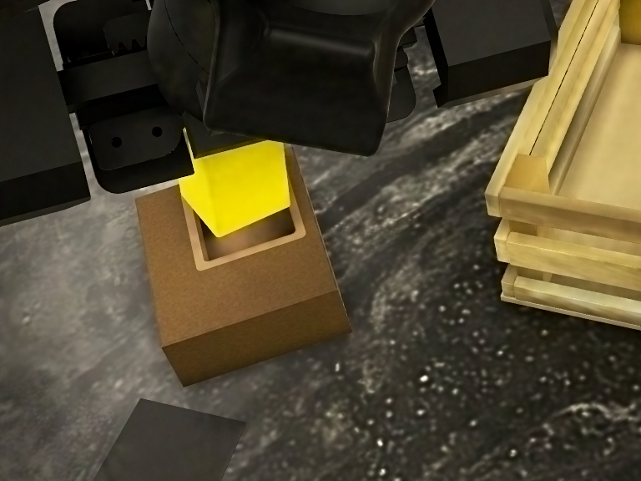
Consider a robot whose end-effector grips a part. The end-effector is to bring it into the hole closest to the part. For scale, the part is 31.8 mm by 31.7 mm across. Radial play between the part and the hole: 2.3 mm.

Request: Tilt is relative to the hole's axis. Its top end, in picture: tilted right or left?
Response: right
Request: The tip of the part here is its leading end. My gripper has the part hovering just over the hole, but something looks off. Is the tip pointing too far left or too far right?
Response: Too far left.
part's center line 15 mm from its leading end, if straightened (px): (224, 173)
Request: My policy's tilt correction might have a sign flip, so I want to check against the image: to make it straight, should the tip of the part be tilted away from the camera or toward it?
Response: The tip should be tilted away from the camera.
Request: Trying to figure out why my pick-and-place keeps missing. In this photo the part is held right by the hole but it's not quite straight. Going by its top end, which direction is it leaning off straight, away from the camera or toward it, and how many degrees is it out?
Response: Away from the camera, 4°
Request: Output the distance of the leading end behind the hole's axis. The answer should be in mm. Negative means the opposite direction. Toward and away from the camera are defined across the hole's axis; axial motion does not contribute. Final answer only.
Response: 1.9
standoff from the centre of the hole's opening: 6.4 mm
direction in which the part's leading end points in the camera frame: [0.07, 0.74, 0.67]
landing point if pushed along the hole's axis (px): (239, 210)
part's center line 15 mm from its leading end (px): (230, 169)
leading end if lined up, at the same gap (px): (237, 202)
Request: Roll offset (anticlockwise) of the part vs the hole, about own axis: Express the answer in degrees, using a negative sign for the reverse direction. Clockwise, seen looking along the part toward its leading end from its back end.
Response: 19
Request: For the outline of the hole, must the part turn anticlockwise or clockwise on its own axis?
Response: clockwise
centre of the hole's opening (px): (241, 213)
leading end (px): (235, 199)
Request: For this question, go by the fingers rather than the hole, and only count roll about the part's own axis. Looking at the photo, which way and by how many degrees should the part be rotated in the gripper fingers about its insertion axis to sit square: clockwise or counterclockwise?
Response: clockwise, 11°
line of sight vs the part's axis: 50°
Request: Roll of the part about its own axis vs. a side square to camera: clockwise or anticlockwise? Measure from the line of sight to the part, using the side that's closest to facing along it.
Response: anticlockwise
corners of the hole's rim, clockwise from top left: (189, 196), (276, 167), (296, 232), (204, 262)
